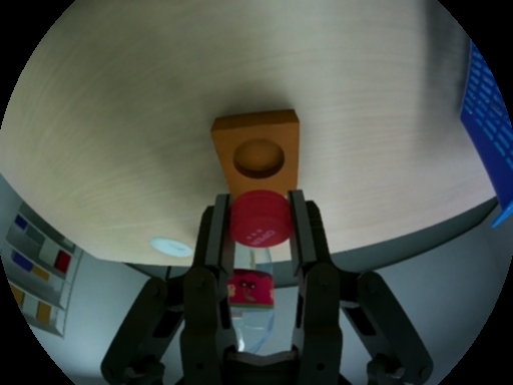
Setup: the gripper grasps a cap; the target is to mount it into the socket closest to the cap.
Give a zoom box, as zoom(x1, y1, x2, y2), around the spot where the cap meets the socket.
zoom(200, 100, 370, 270)
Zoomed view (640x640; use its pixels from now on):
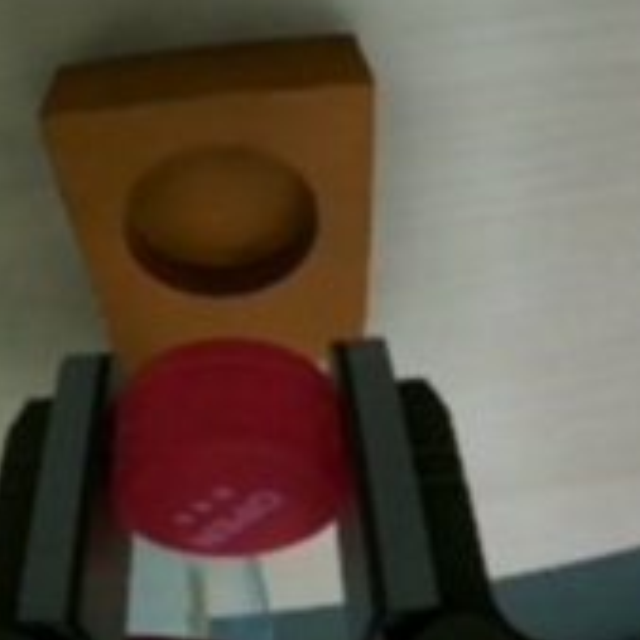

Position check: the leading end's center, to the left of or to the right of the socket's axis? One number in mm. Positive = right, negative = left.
0.4

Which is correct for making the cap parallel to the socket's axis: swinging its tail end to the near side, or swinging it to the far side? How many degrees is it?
1 deg to the far side
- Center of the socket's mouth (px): (220,227)
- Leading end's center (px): (227,411)
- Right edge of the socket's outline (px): (319,225)
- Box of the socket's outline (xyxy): [121, 143, 319, 297]
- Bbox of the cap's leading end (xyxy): [117, 337, 337, 469]
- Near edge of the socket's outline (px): (218,143)
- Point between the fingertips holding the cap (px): (228,426)
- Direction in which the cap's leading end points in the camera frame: [0.00, -0.74, 0.67]
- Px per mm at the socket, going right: 5.7
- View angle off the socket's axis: 39 deg
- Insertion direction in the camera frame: [-0.01, -0.75, 0.66]
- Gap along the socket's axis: 41.5 mm
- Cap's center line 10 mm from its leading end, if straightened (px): (228,477)
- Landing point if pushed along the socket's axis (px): (222,215)
